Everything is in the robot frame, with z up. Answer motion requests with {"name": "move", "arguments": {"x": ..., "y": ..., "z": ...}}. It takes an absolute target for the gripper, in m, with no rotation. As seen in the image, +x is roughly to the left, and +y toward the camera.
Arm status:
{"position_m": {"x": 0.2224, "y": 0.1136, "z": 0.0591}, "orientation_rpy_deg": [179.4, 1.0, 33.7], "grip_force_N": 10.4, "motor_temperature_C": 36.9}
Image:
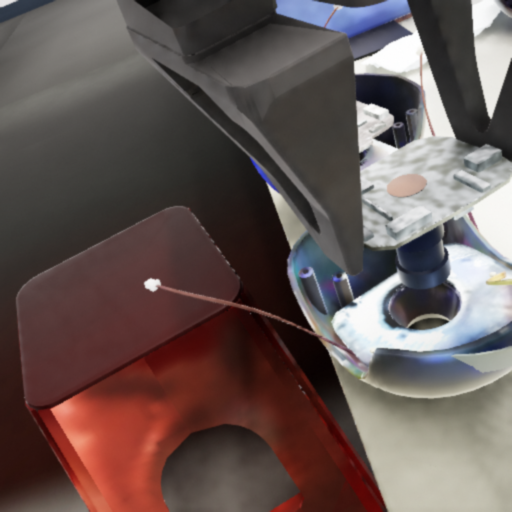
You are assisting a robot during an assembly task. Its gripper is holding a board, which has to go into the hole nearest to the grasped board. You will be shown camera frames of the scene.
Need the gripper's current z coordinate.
0.0591 m
